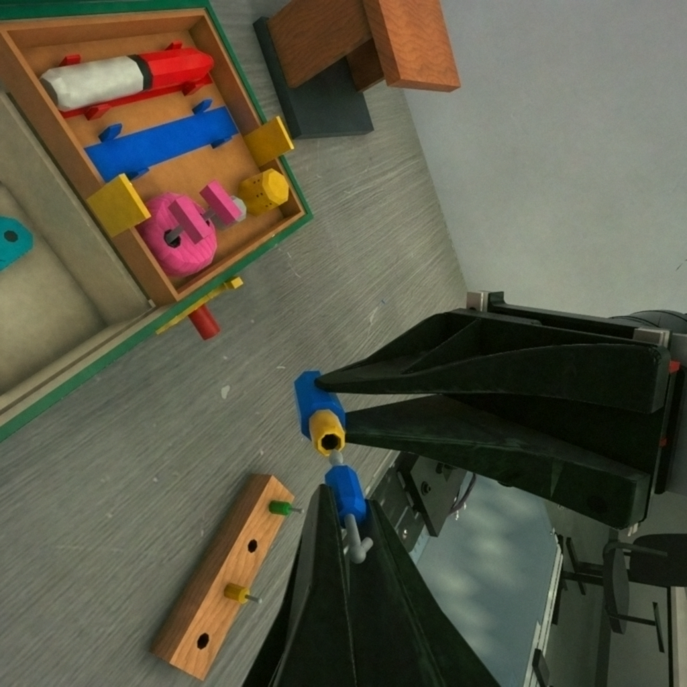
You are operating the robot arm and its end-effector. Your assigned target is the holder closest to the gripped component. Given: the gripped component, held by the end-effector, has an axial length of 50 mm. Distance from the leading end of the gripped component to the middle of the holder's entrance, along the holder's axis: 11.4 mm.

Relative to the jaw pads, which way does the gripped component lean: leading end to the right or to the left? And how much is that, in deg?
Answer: 0°

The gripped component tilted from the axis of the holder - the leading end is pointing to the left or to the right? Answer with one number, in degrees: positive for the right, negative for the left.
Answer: 1

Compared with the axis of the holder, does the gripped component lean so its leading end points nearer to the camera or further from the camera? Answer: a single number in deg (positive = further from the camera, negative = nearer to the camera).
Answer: 1

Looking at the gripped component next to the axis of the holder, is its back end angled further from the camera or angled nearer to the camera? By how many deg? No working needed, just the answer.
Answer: Nearer, 1°

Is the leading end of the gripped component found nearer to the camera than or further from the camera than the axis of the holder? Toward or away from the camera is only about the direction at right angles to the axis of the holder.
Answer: Nearer

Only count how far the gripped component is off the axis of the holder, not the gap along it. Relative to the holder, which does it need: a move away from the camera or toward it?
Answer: away
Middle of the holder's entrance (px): (330, 443)
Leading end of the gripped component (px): (333, 451)
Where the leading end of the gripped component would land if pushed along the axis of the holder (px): (329, 435)
